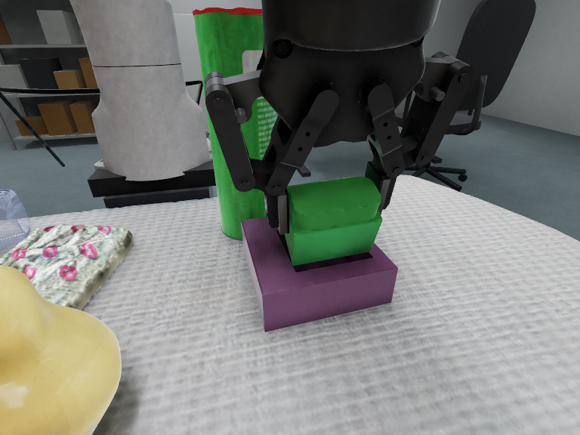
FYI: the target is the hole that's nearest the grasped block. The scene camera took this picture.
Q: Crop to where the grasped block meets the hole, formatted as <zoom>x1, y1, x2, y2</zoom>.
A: <zoom>220, 150, 410, 340</zoom>
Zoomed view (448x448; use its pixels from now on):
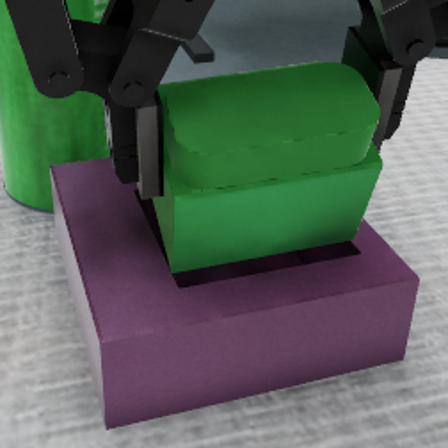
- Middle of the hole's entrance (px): [239, 219]
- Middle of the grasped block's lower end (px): [239, 184]
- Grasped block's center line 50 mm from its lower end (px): [255, 77]
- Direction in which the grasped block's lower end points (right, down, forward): [-0.01, 0.63, 0.77]
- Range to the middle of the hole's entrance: 25.3 cm
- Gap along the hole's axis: 14.4 mm
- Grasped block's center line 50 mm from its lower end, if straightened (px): [245, 43]
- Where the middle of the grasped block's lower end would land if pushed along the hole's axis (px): [237, 219]
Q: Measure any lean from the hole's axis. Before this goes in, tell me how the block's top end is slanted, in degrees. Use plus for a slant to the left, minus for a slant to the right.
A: -4°
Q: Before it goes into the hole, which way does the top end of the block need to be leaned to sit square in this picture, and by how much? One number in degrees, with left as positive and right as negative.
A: 4°
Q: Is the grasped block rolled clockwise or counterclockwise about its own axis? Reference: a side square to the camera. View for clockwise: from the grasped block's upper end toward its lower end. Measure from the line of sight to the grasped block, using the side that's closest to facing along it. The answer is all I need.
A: Counterclockwise
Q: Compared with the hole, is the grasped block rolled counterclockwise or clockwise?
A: Clockwise
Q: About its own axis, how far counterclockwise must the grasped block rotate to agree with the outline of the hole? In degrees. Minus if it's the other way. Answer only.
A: +3
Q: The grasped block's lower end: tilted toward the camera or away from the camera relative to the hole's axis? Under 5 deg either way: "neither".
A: Away
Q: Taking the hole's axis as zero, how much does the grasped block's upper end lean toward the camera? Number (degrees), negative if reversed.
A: +21
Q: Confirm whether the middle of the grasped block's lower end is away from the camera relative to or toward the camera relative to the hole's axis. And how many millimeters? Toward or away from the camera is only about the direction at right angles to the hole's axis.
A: Away, 0.1 mm
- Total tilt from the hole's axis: 22 deg
